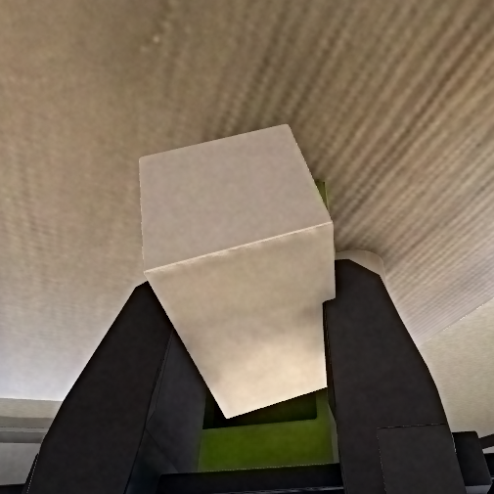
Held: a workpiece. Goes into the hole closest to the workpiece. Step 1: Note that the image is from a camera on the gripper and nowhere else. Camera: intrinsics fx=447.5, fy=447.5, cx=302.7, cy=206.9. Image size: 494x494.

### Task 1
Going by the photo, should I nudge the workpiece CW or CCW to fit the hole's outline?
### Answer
Nudge it 14° CW.
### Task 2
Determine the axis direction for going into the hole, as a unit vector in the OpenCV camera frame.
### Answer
[0.15, 0.60, 0.79]
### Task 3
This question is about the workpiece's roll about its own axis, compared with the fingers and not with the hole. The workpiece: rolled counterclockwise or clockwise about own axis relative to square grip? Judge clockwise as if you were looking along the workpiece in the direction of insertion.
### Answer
Counterclockwise
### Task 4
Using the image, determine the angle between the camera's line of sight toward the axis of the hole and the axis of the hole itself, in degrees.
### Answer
23
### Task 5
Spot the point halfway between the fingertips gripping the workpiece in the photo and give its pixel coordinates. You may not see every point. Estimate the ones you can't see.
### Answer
x=265, y=295
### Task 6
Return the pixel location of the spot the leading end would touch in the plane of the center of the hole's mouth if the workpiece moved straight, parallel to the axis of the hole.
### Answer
x=274, y=357
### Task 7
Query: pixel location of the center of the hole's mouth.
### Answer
x=256, y=363
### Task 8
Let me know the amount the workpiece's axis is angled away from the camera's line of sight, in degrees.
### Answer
27
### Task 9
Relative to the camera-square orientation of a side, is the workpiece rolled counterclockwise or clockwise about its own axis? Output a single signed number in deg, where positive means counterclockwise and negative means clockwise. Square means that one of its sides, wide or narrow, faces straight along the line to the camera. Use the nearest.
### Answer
-1
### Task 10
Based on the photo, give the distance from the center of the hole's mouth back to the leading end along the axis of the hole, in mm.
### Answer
4.4
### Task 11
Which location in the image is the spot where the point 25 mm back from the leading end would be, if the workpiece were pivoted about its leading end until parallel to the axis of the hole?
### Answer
x=248, y=314
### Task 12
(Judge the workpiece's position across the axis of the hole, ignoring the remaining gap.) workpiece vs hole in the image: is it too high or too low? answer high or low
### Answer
high
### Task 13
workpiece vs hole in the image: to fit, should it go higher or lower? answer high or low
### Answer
low
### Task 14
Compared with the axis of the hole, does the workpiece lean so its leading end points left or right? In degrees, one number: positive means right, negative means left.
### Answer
-5
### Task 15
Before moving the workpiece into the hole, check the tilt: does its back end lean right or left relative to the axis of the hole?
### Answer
Right
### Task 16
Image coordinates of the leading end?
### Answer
x=271, y=351
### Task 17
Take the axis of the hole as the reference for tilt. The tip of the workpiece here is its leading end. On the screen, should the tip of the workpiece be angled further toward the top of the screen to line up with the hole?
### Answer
Yes
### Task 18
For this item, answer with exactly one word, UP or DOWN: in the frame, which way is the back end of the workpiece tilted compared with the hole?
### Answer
UP
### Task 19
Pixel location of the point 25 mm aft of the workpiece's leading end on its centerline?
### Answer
x=258, y=302
